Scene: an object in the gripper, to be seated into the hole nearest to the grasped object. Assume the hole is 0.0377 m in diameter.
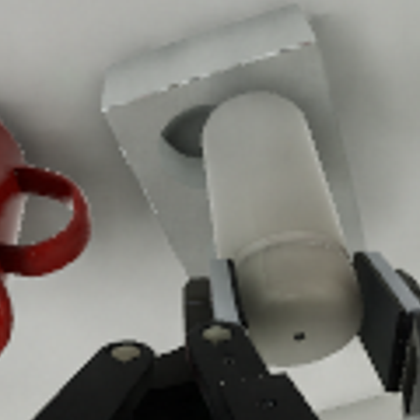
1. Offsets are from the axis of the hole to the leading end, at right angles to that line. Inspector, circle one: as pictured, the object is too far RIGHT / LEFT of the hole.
Right

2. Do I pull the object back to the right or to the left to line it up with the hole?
left

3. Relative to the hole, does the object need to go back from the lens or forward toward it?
Back from the lens, 5.1 mm.

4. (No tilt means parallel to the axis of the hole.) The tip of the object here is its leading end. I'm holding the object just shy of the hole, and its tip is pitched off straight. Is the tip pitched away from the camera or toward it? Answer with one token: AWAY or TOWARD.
TOWARD
